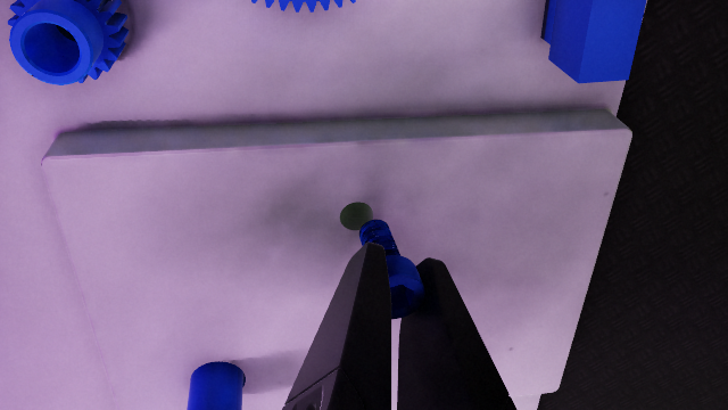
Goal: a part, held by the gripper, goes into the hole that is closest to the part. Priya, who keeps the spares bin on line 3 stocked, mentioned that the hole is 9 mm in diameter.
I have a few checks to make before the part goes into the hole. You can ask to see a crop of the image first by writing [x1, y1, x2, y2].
[330, 170, 490, 330]
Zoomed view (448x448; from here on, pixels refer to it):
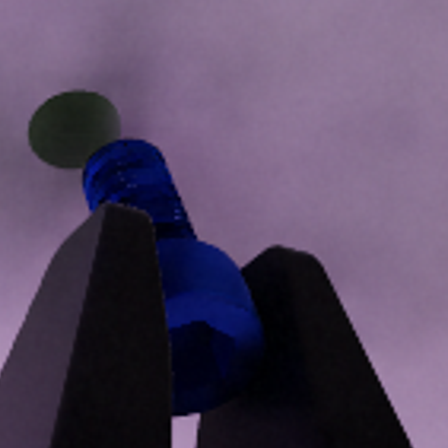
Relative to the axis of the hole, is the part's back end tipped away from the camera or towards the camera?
towards
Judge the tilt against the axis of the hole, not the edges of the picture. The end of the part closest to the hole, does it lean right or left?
It leans left.
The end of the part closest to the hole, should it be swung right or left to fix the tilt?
It should be swung right.
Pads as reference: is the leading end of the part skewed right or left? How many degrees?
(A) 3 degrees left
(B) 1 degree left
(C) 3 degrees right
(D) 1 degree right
C
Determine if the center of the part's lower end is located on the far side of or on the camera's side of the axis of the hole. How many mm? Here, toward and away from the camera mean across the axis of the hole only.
far side, 2.5 mm
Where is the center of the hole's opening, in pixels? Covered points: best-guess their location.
[75, 130]
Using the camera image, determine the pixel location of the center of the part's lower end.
[123, 172]
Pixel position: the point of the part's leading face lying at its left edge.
[80, 183]
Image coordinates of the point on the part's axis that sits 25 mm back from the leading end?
[176, 335]
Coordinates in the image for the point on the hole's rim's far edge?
[84, 167]
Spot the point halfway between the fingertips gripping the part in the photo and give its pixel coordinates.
[165, 247]
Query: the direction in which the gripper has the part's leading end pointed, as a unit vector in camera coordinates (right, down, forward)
[-0.16, -0.50, 0.85]
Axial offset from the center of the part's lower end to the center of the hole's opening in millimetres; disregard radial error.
5.1 mm
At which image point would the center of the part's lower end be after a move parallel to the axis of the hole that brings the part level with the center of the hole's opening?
[115, 142]
